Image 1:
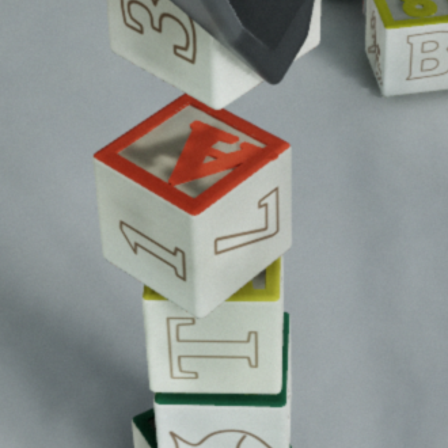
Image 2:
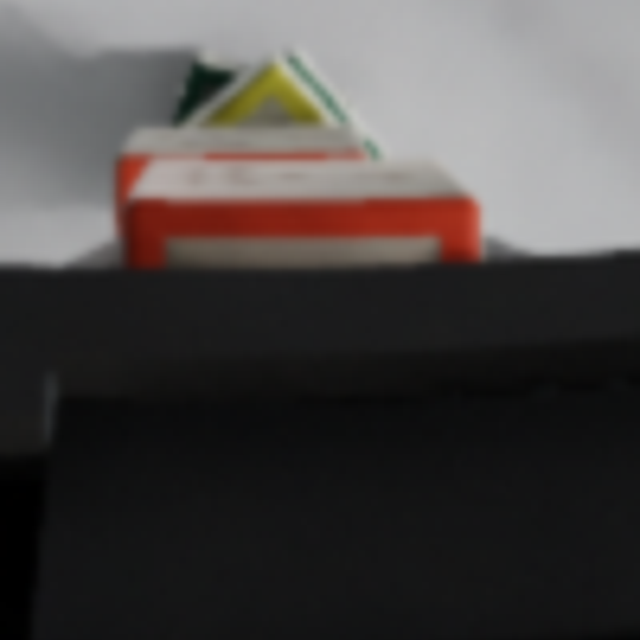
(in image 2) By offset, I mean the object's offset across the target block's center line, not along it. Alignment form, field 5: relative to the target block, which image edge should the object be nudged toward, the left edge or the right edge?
Left edge

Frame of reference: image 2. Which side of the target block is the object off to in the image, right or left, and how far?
Right, 5.3 mm

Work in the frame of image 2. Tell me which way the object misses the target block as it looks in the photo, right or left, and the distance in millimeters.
Right, 5.3 millimeters

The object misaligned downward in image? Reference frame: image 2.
No

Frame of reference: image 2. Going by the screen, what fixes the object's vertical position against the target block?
Bring it lower
